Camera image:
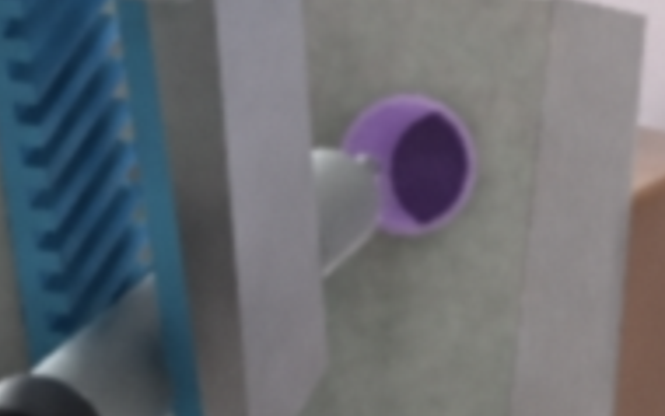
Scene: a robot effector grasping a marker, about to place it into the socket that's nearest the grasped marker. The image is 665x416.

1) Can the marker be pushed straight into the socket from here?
No. Tilt the marker's rear end 9 degrees right and 19 degrees up in the image, pivoting on its leading end. Shift the marker 3.0 mm right. Then push it straight in.
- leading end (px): [371, 164]
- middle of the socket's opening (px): [407, 164]
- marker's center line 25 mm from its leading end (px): [262, 257]
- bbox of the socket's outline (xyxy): [346, 102, 468, 227]
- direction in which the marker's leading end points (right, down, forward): [0.30, -0.34, 0.89]
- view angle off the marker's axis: 28 degrees
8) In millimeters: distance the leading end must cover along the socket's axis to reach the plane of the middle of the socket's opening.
Unclear from nearly end-on: about 0 to 40 mm. A look from the side would help.
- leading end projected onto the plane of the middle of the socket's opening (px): [372, 165]
